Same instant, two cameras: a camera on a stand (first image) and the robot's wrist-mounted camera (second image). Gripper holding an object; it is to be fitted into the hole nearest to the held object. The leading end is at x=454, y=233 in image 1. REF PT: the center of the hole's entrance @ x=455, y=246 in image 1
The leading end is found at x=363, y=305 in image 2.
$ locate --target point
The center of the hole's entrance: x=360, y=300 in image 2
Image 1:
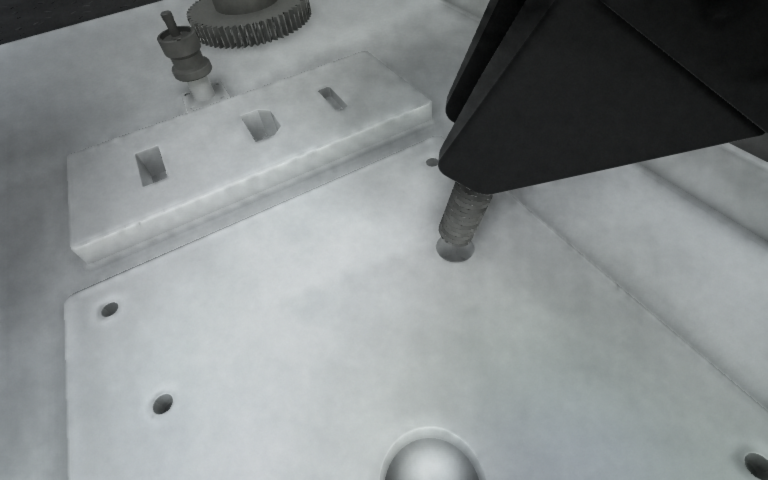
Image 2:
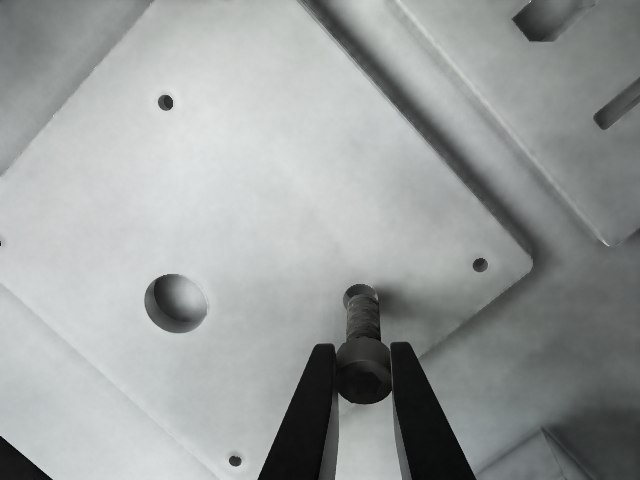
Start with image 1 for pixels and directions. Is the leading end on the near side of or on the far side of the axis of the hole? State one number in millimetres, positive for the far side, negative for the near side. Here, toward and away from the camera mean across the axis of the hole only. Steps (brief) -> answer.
Image 1: leading end at x=454, y=233, hole at x=455, y=246
Image 2: leading end at x=363, y=305, hole at x=360, y=300
Let g be the gap along the axis, d the offset away from image 1's camera, and s the offset to the right in image 1
s ≈ -0.3 mm
In image 1 it looks 3.1 mm out along the axis: 0.62 g + 0.78 d = 3.1
In image 2 it looks 0.6 mm across the axis (right is positive): 1.0 d + 0.07 s = 0.6
Solving: g = 4.2 mm, d = 0.6 mm
So: 0.6
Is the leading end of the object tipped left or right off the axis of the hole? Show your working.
Leading end at x=454, y=233
10 mm back along its center line: x=467, y=204
If it were straight, that would be at x=457, y=203
The difference has a component of 10.2 px right
At about 4.77 px/mm, that's 10.2 / 4.77 = 2.1 mm
Its tail end leans asin(2.1 / 10) = 12° that way, so its leading end points left
So: left
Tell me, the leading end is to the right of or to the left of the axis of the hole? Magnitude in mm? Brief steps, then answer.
Leading end at x=454, y=233, hole at x=455, y=246
Gap along the axis ≈ 4.2 mm
Pushed straight in, it lands at x=454, y=244
Its miss has a component of 1.2 px left
Scale that way ≈ 4.22 px/mm
Offset = 1.2 / 4.22 = 0.3 mm
So: left, 0.3 mm
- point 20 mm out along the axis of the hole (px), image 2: x=359, y=334
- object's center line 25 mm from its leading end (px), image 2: x=364, y=372
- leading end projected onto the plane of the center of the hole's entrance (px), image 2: x=363, y=299
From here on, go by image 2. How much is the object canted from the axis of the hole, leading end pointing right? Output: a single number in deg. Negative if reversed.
-1
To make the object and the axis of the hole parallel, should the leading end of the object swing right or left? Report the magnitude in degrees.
right, 1 degree
